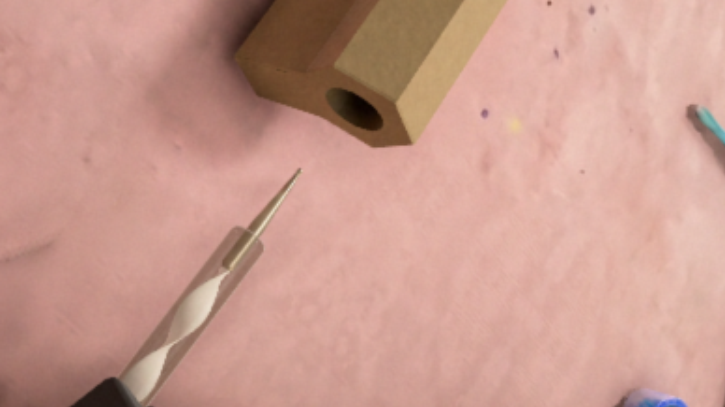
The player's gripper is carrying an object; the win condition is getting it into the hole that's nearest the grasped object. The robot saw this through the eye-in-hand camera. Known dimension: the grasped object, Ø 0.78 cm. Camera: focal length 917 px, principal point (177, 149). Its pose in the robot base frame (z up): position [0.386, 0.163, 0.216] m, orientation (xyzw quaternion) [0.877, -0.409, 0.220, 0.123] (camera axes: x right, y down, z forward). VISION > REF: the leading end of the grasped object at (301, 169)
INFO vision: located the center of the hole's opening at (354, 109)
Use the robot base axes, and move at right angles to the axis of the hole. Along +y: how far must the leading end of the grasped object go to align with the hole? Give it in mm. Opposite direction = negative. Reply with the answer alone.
0.4

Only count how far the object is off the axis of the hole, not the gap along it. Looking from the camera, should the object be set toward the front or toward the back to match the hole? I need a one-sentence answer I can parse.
It should be set toward the front.

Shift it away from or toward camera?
Toward

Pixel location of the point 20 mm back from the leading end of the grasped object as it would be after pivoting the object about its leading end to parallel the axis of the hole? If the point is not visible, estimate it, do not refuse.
(245, 250)

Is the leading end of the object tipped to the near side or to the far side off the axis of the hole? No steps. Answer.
near side

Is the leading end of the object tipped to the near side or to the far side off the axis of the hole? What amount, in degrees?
5° to the near side

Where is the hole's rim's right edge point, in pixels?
(382, 128)

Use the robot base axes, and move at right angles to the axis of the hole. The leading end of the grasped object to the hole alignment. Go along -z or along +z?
+z

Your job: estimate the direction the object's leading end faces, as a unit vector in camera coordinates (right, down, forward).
[0.61, -0.77, 0.19]

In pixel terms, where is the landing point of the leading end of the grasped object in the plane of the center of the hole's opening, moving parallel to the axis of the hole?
(341, 110)

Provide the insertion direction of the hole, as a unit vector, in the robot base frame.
[1.00, 0.00, 0.00]

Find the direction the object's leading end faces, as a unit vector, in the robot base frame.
[0.99, 0.00, 0.10]

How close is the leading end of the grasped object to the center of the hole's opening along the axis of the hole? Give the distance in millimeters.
15.1 mm

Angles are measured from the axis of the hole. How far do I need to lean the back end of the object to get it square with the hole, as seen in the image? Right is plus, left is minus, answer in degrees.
3°

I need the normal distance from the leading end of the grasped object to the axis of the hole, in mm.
4.2
